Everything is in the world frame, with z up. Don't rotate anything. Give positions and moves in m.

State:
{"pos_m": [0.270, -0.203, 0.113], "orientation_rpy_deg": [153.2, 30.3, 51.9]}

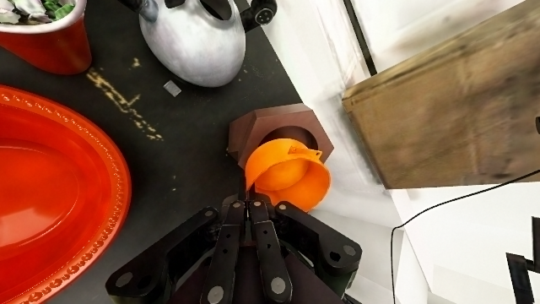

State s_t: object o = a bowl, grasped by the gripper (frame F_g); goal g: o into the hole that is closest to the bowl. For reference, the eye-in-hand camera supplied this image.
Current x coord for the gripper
0.270 m
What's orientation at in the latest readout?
[153.2, 30.3, 51.9]
